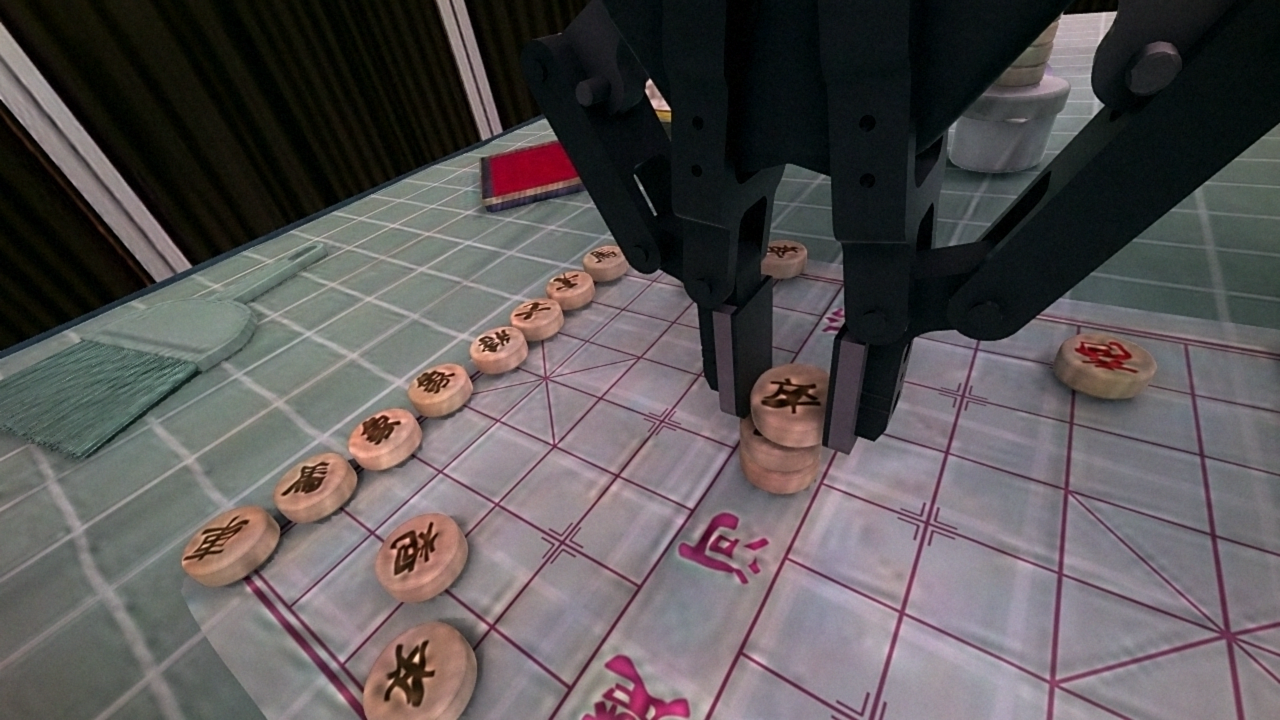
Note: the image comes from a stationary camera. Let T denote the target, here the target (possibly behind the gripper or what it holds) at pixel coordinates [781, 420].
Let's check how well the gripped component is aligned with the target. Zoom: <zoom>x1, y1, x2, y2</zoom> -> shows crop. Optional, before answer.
<zoom>710, 320, 930, 540</zoom>
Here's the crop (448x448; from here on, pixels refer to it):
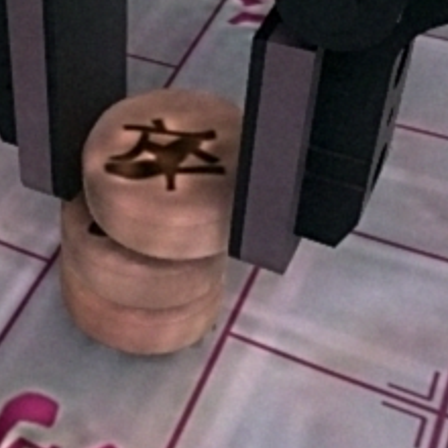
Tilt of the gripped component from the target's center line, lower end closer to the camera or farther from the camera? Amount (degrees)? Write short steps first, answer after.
If it were straight, the gripped component would be seen about 45° from end-on
It's seen about 40° from end-on
Its upper end leans 45 - 40 = 5° closer to the camera, so its lower end points farther from the camera
Answer: farther, 5°
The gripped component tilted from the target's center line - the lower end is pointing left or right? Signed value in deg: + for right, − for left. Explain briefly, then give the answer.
Lower end at (174, 193)
10 mm back along its center line: (174, 146)
If it were straight, that would be at (177, 142)
The difference has a component of 3.0 px left
At about 7.59 px/mm, that's 3.0 / 7.59 = 0.4 mm
Its upper end leans asin(0.4 / 10) = 2° that way, so its lower end points right
Answer: +2
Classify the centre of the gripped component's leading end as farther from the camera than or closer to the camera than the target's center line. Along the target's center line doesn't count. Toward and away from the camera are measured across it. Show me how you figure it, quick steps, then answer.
Lower end at (174, 193), target at (145, 204)
Gap along the axis ≈ 4.8 mm
Pushed straight on, it lands at (173, 216)
Its miss has a component of 9.8 px closer to the camera
Scale that way ≈ 4.89 px/mm
Offset = 9.8 / 4.89 = 2.0 mm
Answer: closer
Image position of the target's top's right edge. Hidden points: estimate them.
(233, 211)
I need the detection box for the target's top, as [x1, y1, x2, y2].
[60, 148, 232, 269]
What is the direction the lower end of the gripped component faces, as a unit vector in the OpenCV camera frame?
[0.21, 0.72, 0.66]
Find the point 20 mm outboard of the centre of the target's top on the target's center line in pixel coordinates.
(148, 103)
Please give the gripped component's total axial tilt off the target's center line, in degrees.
5°
